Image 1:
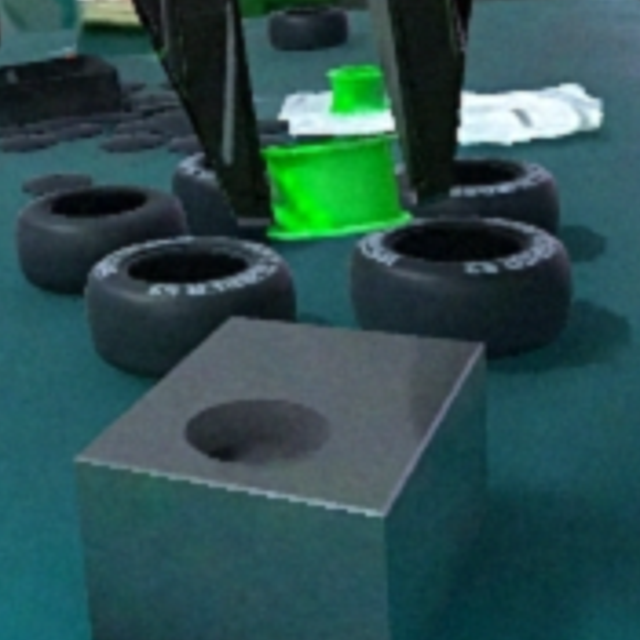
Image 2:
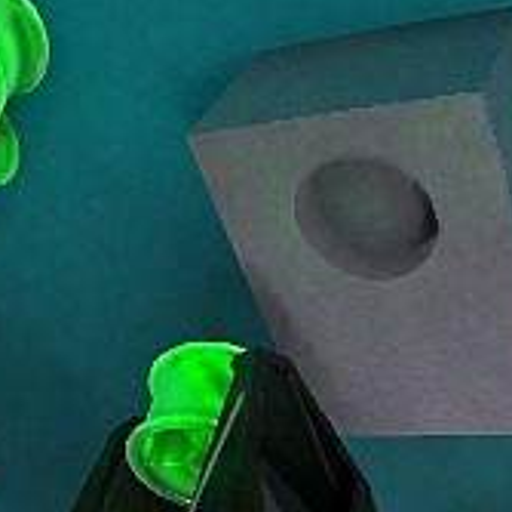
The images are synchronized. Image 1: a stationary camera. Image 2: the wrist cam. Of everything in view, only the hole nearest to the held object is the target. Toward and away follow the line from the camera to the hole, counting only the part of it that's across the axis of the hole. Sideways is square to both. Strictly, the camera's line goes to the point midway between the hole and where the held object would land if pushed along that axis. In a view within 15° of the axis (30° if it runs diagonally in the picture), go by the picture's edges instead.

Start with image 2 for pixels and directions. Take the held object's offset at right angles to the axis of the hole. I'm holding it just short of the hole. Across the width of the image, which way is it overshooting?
To the left.

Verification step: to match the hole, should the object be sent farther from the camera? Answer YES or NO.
NO

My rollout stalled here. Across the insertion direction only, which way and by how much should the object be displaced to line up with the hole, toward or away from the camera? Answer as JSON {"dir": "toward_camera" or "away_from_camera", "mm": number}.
{"dir": "toward_camera", "mm": 12}

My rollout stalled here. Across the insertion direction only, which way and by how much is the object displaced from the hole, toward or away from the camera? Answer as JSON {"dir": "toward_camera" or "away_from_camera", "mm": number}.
{"dir": "away_from_camera", "mm": 12}

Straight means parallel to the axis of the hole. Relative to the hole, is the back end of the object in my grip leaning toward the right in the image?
Yes
